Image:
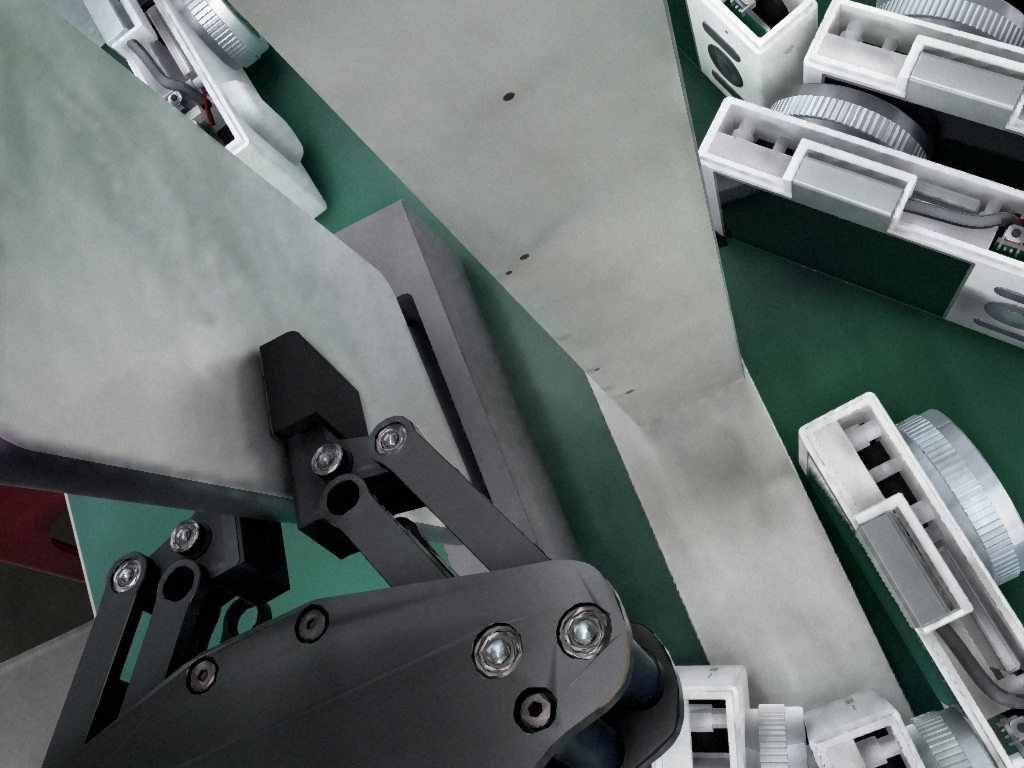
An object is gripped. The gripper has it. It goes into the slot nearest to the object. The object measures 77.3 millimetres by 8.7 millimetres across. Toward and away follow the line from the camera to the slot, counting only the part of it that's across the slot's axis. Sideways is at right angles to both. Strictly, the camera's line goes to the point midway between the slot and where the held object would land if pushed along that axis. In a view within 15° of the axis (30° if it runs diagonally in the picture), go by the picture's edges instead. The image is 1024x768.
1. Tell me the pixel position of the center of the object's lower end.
(425, 407)
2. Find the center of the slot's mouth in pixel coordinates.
(441, 415)
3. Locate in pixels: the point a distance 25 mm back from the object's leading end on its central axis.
(389, 388)
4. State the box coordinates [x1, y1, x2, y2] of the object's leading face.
[366, 288, 488, 534]
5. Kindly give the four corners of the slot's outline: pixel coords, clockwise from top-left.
(382, 304), (410, 290), (505, 536), (474, 550)
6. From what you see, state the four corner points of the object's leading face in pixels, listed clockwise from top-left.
(366, 302), (393, 288), (488, 520), (459, 534)
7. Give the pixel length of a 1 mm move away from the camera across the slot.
3.3
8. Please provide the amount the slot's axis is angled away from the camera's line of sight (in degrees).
21.9
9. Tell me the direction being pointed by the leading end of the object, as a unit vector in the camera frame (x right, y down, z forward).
[0.25, 0.20, 0.95]
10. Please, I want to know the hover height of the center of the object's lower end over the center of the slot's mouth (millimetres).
21
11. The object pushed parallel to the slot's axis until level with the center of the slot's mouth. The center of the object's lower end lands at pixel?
(451, 420)
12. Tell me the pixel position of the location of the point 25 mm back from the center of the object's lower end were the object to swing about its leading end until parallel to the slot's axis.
(388, 388)
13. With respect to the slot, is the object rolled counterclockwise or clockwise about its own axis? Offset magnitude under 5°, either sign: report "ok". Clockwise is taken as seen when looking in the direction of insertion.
ok
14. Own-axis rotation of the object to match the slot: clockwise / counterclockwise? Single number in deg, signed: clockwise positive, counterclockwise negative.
+1.2
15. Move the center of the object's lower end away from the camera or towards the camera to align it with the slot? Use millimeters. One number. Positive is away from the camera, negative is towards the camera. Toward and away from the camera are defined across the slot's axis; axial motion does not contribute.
+3
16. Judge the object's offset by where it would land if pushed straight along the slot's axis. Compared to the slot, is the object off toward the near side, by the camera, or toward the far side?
Toward the near side, 3 mm.
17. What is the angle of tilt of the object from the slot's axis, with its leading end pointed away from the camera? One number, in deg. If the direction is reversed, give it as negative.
+0.6
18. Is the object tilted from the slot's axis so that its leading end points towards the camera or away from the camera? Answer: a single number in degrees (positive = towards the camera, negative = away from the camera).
-0.6
